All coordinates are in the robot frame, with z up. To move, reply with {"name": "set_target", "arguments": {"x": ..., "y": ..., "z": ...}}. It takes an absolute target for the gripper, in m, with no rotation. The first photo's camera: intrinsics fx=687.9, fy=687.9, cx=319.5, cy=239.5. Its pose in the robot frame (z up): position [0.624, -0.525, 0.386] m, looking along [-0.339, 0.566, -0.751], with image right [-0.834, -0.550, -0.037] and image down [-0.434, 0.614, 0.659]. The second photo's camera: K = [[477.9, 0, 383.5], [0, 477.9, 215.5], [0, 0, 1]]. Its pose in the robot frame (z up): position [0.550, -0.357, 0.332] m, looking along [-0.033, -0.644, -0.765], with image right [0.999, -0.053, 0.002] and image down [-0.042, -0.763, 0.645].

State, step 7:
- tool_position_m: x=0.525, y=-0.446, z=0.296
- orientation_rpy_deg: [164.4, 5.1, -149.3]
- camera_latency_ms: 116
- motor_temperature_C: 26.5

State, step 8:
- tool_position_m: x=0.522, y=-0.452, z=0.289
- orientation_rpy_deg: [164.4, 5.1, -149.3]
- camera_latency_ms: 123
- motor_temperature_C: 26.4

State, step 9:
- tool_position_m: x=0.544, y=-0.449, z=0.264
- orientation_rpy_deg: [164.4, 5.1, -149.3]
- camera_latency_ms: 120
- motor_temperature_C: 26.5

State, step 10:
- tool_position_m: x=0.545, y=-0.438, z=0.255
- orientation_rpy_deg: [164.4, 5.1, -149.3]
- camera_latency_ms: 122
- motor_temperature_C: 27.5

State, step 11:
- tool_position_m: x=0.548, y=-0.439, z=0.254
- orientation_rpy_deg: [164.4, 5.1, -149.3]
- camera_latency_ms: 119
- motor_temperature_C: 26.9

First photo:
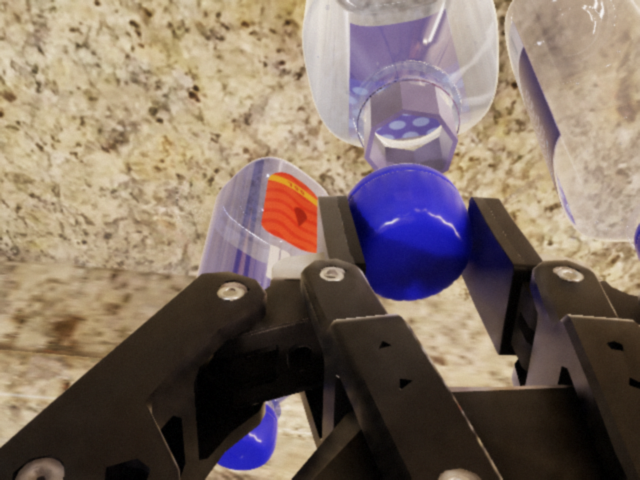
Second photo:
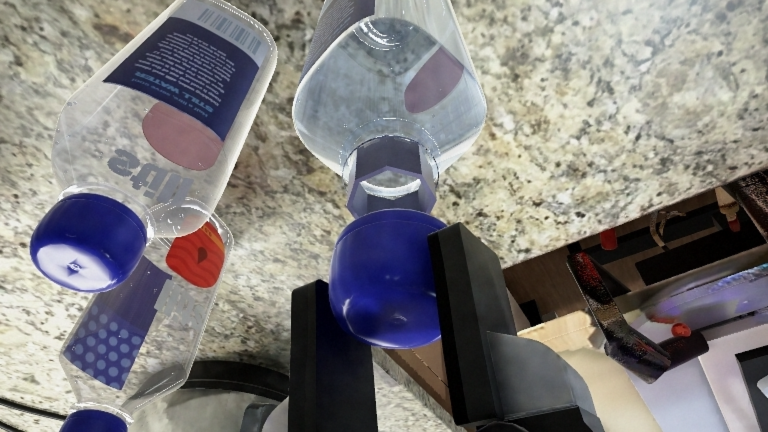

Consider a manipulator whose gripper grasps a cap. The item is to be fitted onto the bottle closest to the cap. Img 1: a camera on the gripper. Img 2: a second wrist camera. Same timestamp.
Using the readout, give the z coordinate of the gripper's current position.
0.254 m
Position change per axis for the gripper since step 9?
x=0.004, y=0.010, z=-0.010
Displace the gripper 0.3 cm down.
{"name": "set_target", "arguments": {"x": 0.548, "y": -0.439, "z": 0.251}}
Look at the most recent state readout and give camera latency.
119 ms
